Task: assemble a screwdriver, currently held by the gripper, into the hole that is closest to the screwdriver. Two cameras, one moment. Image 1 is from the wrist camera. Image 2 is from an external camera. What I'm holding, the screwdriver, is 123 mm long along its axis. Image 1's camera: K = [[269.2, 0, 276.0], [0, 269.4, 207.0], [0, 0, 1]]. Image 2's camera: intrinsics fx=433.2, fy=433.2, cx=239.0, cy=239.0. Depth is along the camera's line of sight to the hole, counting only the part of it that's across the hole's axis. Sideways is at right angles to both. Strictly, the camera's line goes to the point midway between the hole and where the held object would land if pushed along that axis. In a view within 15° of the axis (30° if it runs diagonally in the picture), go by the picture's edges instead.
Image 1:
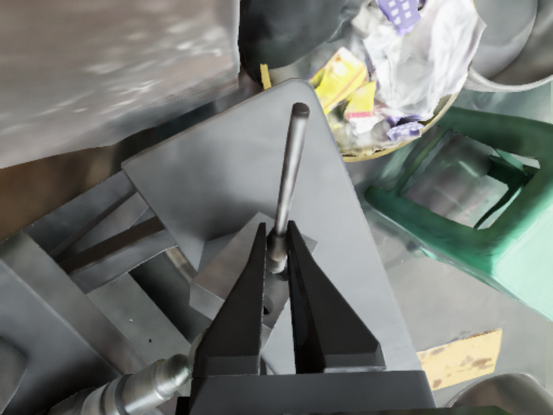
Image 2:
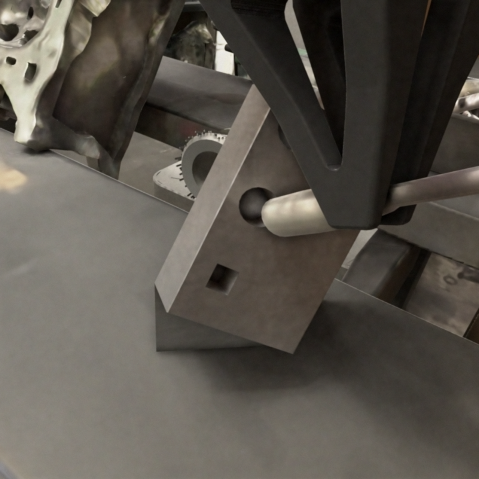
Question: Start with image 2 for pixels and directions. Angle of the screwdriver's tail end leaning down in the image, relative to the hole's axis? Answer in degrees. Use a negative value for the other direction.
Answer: -21

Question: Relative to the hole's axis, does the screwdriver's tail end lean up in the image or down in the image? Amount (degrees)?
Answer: up, 21 degrees

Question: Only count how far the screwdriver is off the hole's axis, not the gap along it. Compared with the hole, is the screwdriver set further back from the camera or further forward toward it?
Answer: Further back
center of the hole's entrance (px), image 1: (280, 272)
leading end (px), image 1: (273, 263)
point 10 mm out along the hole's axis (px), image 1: (284, 262)
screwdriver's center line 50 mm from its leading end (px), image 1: (280, 229)
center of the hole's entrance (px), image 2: (259, 207)
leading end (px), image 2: (279, 217)
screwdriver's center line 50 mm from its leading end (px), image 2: (396, 195)
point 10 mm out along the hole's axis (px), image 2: (271, 214)
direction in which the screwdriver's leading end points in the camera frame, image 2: [-0.46, 0.06, 0.89]
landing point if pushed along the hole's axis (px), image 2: (275, 215)
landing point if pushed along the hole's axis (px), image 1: (272, 267)
